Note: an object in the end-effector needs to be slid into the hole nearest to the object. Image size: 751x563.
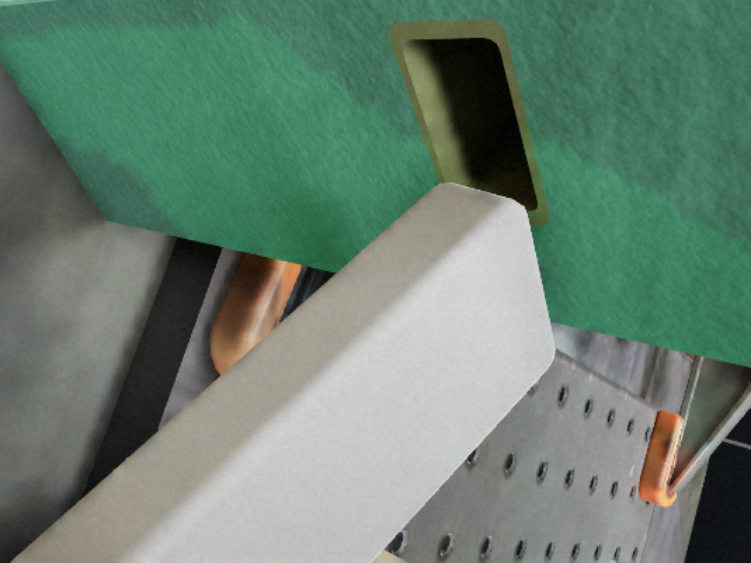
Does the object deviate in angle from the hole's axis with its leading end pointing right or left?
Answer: Right
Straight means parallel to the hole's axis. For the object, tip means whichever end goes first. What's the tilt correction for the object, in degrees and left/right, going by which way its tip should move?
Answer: 10° left
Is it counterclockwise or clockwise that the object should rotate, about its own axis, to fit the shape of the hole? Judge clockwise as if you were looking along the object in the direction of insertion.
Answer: Clockwise
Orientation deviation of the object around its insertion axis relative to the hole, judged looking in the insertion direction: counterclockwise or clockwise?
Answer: counterclockwise
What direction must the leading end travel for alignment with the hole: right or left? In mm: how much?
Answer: Left, 8.7 mm
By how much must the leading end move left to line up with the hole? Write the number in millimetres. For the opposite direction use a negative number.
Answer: 8.7
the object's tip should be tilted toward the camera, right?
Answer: no
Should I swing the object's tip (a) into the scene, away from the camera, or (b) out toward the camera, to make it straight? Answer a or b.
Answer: a
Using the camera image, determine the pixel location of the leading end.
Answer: [509, 259]
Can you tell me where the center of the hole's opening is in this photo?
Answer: [471, 128]
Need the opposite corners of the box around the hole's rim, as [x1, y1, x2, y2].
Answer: [398, 37, 540, 212]
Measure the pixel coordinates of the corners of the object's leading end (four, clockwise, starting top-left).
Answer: [445, 170], [527, 192], [570, 345], [494, 313]
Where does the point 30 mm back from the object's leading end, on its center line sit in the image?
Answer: [217, 545]
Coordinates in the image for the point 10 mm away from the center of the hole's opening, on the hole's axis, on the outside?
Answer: [413, 201]
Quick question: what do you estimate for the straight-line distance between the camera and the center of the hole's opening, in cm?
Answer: 6.9 cm
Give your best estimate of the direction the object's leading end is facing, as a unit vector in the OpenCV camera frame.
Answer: [0.72, -0.59, 0.37]
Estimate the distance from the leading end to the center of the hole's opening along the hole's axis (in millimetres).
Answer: 9.4 mm
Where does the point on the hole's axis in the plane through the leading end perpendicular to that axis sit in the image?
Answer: [417, 197]
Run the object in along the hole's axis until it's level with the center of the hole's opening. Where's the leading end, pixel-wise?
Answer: [557, 185]
